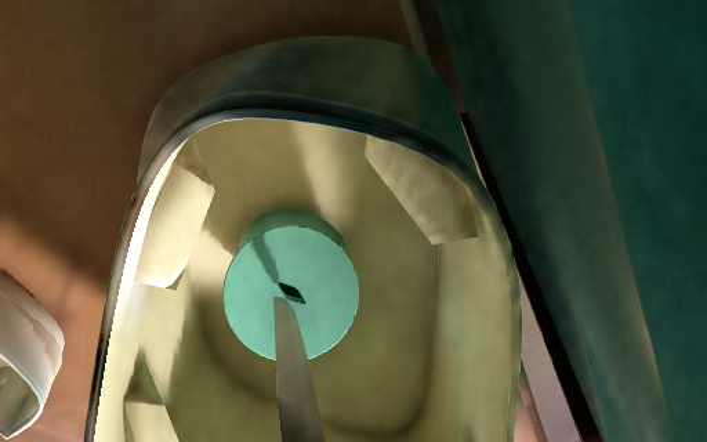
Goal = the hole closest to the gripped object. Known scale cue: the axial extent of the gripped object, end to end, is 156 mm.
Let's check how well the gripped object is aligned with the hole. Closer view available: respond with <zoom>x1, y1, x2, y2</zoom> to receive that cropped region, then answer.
<zoom>230, 230, 370, 370</zoom>
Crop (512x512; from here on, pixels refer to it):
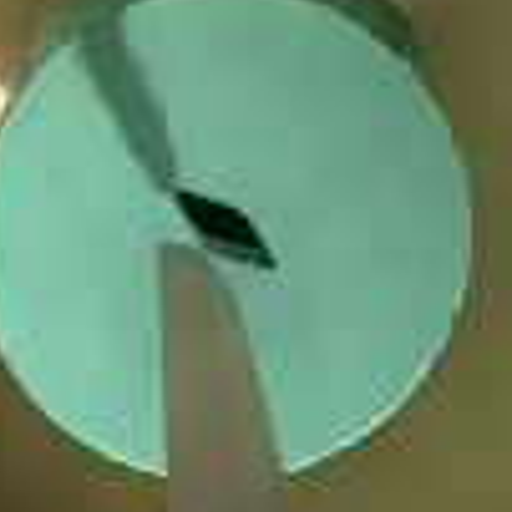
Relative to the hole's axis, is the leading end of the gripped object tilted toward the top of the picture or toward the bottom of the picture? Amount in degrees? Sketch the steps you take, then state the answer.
Leading end at [194, 258]
50 mm back along its center line: [216, 431]
If it were straight, that would be at [223, 329]
The difference has a component of 103.5 px toward the bottom of the picture
At about 14.4 px/mm, that's 103.5 / 14.4 = 7.2 mm
Its rear end leans asin(7.2 / 50) = 8° that way, so its leading end points toward the top of the picture
Final answer: Up, 8 degrees
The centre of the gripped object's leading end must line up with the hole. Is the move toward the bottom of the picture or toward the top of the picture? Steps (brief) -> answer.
Leading end at [194, 258], hole at [225, 231]
Gap along the axis ≈ 4.2 mm
Pushed straight in, it lands at [192, 254]
Its miss has a component of 22.4 px toward the bottom of the picture
Scale that way ≈ 11.0 px/mm
Offset = 22.4 / 11.0 = 2.0 mm
Final answer: Up
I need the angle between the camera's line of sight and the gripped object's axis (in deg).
14 degrees
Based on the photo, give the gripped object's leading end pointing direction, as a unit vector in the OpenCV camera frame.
[-0.13, -0.13, 0.98]
